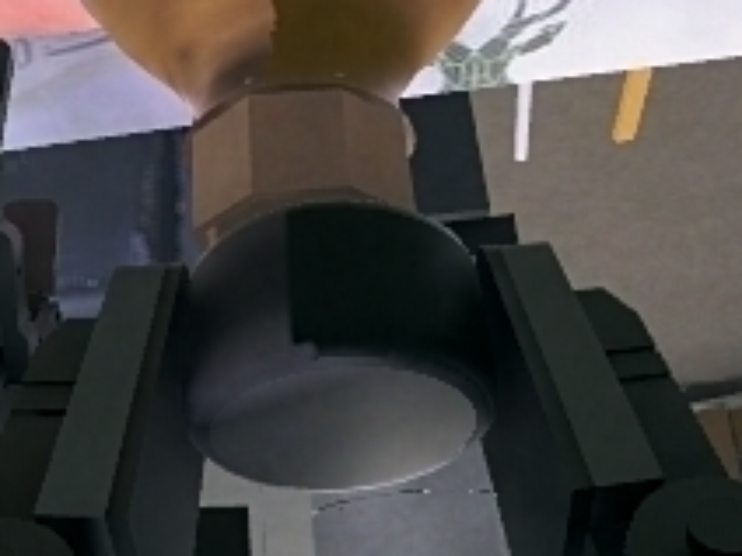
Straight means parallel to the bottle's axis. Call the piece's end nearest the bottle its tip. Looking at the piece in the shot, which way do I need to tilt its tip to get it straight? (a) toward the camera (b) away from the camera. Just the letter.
a
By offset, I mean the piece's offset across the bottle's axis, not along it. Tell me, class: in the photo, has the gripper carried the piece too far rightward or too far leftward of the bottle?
It has carried it too far rightward.
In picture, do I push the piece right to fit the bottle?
No
